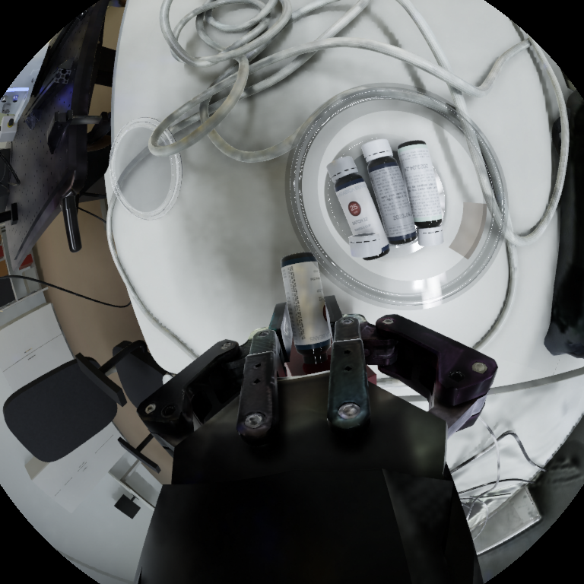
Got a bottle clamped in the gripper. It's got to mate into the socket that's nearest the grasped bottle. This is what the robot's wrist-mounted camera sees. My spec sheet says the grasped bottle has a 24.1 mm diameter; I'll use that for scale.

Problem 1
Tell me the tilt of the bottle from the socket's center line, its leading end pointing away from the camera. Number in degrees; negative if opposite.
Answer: -20
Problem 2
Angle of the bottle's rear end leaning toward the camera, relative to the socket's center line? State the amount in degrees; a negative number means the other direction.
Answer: -20
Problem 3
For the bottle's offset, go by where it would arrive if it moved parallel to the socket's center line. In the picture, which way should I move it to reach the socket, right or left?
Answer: right
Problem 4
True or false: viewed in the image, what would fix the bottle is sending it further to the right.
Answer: True
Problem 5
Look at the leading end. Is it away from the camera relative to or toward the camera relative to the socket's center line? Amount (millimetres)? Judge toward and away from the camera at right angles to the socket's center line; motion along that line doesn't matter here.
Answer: toward, 0.5 mm
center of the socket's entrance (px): [320, 364]
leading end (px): [315, 360]
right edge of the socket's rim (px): [338, 361]
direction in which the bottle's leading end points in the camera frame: [0.17, 0.98, -0.03]
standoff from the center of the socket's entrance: 4.7 mm
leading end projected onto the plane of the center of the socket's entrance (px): [316, 365]
